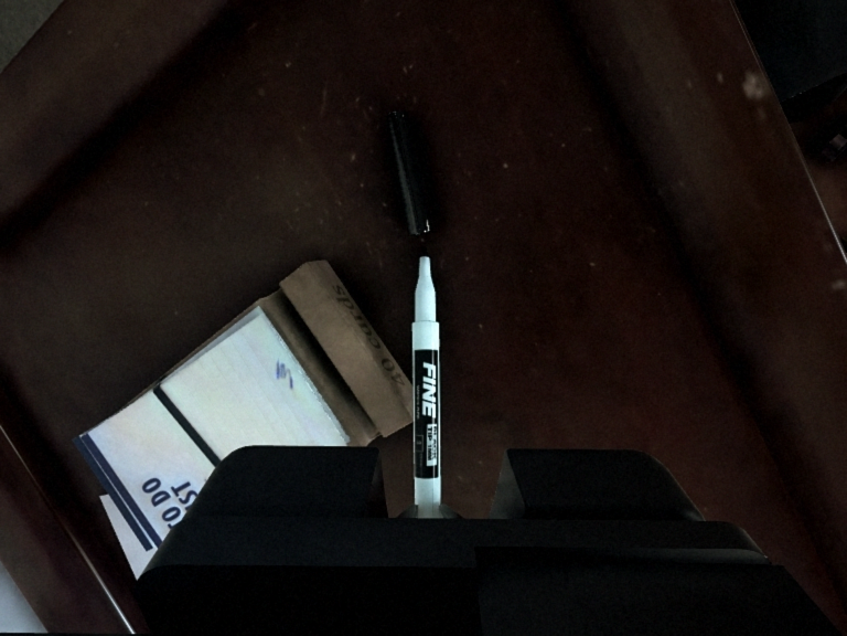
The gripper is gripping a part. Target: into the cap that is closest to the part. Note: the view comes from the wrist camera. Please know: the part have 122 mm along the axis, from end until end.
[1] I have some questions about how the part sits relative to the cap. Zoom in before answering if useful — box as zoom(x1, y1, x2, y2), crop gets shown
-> zoom(360, 200, 480, 320)
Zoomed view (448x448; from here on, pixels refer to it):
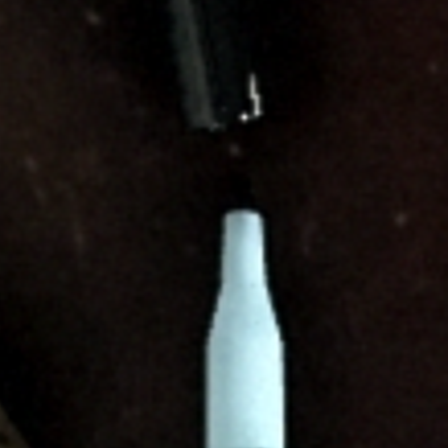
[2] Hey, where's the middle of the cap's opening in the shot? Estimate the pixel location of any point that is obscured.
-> (231, 124)
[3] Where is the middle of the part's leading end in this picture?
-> (242, 171)
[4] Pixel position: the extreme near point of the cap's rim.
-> (231, 123)
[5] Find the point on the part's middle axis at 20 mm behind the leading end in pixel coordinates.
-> (244, 342)
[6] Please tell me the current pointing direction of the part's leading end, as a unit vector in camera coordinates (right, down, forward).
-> [-0.01, -0.99, 0.17]
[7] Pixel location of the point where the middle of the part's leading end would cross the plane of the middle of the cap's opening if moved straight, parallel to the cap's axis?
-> (232, 126)
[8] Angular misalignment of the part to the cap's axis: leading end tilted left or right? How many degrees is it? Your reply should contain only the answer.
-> 10° right
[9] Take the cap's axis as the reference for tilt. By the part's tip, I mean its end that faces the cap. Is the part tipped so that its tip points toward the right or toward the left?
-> Its tip points toward the right.
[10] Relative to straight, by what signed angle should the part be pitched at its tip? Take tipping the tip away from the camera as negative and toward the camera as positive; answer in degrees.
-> +20°
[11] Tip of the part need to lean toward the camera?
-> Yes
